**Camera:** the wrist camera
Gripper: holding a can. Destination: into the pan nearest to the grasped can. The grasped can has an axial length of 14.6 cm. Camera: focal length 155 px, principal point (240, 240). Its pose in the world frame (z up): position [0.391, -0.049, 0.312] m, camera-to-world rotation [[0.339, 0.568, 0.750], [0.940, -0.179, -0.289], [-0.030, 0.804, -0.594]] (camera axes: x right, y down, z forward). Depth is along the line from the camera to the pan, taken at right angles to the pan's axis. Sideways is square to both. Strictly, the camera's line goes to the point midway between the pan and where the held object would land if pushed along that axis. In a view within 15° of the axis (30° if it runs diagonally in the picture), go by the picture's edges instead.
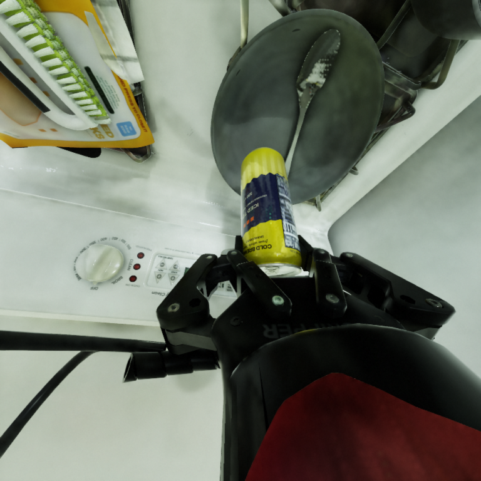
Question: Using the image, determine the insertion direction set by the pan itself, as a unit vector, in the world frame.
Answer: [0.00, 0.00, -1.00]

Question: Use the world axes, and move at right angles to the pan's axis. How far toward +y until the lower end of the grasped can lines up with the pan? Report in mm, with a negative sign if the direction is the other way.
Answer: 36

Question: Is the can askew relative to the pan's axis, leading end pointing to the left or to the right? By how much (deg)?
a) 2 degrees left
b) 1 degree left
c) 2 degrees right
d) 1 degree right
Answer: c

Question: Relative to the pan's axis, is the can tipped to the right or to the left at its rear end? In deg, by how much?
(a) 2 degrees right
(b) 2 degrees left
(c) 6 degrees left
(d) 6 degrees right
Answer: b

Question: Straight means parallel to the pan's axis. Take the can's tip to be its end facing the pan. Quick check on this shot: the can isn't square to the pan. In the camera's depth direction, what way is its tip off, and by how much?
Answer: Toward the camera, 11°

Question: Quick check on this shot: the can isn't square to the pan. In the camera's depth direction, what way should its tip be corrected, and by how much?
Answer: Away from the camera, 11°

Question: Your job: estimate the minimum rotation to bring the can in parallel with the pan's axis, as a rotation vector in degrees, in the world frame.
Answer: [-2, -11, 0]
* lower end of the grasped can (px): (261, 163)
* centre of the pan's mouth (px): (287, 146)
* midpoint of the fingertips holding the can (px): (266, 242)
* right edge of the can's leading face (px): (280, 157)
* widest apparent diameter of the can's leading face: 37 px
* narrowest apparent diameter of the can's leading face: 31 px
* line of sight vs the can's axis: 39 degrees
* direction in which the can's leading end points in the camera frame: [0.00, -0.91, 0.42]

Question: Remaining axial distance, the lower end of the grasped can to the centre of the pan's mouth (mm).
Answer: Hard to tell at this size: roughly 0 to 26 mm. A closer look would settle it.
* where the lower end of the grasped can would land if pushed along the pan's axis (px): (261, 156)
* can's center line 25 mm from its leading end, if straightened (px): (263, 174)
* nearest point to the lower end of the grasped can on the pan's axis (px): (290, 154)
